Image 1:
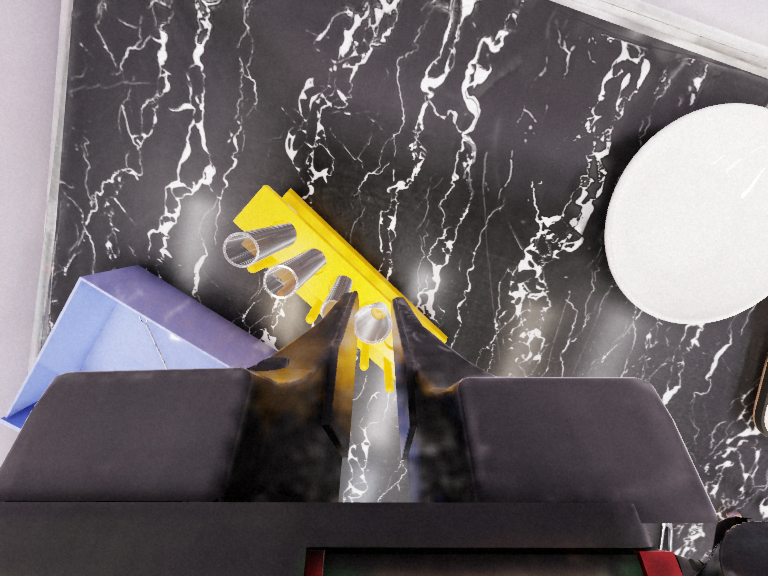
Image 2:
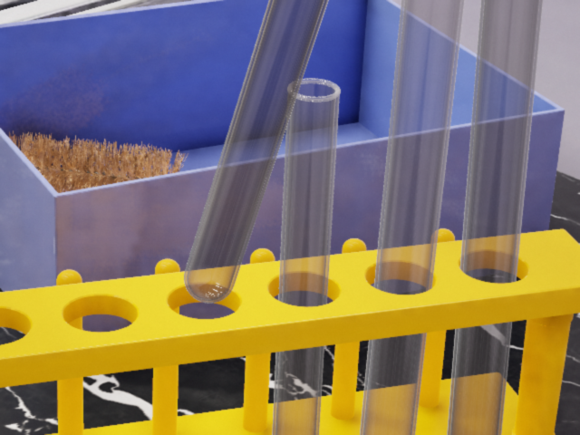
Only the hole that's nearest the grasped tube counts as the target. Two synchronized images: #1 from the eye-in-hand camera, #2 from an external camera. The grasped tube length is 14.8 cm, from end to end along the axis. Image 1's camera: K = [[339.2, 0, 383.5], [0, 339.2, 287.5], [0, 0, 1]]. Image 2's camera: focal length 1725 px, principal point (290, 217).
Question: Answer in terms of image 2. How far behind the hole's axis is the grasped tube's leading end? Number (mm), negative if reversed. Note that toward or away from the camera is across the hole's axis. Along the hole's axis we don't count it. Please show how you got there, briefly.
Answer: Image 2: leading end at (203, 297), hole at (204, 300)
Image 1: leading end at (379, 311), hole at (369, 313)
Let g be the gap along the axis, d the offset away from image 2's camera, and s the offset to the right in image 2
s ≈ -0.3 mm
In image 2 it looks 0.7 mm out along the axis: 0.87 g + 0.49 d = 0.7
In image 1 it looks 7.8 mm across the axis (right is positive): -0.84 d - 0.54 s = 7.8
Solving: g = 5.9 mm, d = -9.1 mm
=> -9.1
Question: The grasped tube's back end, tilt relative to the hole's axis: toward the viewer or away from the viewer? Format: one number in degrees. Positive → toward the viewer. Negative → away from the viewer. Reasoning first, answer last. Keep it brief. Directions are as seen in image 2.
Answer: If it were straight, the grasped tube would be seen about 61° from end-on
It's seen about 56° from end-on
Its back end leans 61 - 56 = 5° toward the viewer, so its leading end points away from the viewer
=> 5
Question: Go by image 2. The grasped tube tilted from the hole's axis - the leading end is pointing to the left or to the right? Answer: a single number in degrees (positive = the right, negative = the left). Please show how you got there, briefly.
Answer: Leading end at (203, 297)
50 mm back along its center line: (248, 156)
If it were straight, that would be at (207, 143)
The difference has a component of 41.1 px to the right
At about 3.55 px/mm, that's 41.1 / 3.55 = 11.6 mm
Its back end leans asin(11.6 / 50) = 13° that way, so its leading end points to the left
=> -13
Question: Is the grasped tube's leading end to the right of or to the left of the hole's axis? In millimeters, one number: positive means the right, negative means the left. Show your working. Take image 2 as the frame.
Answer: Leading end at (203, 297), hole at (204, 300)
Gap along the axis ≈ 5.9 mm
Pushed straight in, it lands at (202, 315)
Its miss has a component of 1.2 px to the left
Scale that way ≈ 3.34 px/mm
Offset = 1.2 / 3.34 = 0.4 mm
=> -0.4
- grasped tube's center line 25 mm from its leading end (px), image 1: (378, 312)
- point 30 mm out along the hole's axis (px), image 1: (369, 325)
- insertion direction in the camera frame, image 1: [-0.03, -0.22, 0.98]
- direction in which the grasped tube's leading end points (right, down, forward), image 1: [0.00, 0.03, 1.00]
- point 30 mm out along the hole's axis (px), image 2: (206, 211)
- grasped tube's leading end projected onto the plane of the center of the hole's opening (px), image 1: (379, 309)
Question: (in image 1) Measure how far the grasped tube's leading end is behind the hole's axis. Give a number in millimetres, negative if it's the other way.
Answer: -4.1
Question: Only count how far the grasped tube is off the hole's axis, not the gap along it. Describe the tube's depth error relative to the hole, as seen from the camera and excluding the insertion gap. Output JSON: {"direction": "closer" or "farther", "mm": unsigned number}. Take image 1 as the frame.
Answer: {"direction": "closer", "mm": 4.1}
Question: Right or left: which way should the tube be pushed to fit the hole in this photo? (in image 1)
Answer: It should be pushed to the left.
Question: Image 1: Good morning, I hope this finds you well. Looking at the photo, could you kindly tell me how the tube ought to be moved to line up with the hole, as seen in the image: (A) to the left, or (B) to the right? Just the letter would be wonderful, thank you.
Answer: A
